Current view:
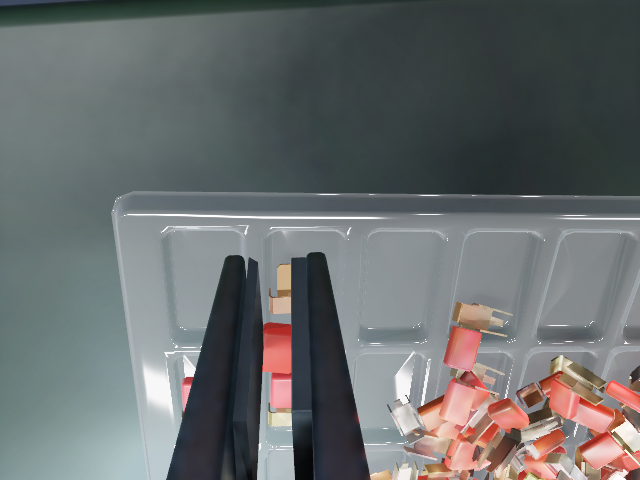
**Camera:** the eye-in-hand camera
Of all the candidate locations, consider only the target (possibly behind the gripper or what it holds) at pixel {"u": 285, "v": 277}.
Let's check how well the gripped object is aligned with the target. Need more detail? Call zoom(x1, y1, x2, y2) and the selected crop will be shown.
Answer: zoom(170, 190, 360, 380)
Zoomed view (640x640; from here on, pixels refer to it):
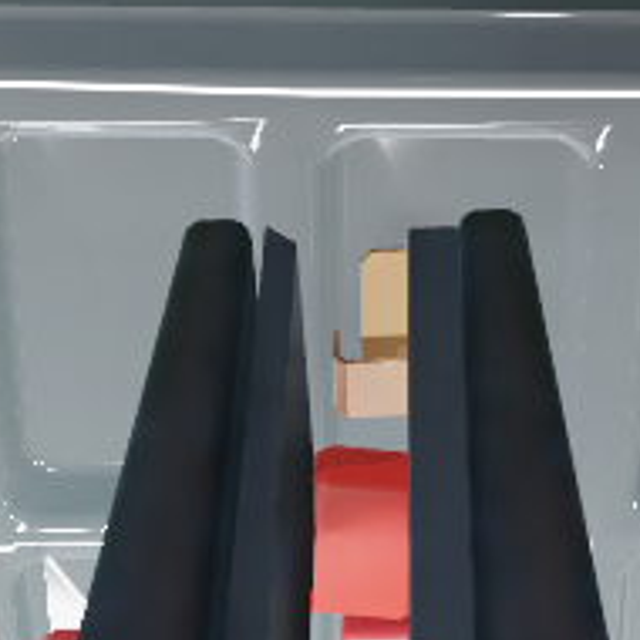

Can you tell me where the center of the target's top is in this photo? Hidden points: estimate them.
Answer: (390, 294)

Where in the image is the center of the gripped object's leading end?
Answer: (365, 507)

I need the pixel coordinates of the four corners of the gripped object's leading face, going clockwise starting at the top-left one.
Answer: (313, 435), (437, 447), (414, 576), (295, 565)

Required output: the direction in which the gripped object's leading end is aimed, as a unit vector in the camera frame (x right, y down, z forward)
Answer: [-0.04, -0.53, 0.85]

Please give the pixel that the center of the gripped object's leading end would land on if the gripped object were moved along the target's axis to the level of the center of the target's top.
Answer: (361, 276)

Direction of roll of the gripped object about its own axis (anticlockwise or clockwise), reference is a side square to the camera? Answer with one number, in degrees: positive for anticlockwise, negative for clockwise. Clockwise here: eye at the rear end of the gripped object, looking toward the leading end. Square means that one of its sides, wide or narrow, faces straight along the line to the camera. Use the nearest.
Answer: -6

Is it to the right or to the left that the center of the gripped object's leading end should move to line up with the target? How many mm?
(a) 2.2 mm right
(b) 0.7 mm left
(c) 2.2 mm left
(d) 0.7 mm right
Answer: a

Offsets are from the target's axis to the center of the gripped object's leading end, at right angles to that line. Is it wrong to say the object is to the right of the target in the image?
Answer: Yes

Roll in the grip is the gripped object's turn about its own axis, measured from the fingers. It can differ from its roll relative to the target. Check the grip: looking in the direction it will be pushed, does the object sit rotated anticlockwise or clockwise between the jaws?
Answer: It sits rotated clockwise between the jaws.

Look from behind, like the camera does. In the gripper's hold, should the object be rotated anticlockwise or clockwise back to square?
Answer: It should be rotated anticlockwise by 10 degrees.

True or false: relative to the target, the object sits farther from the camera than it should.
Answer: False
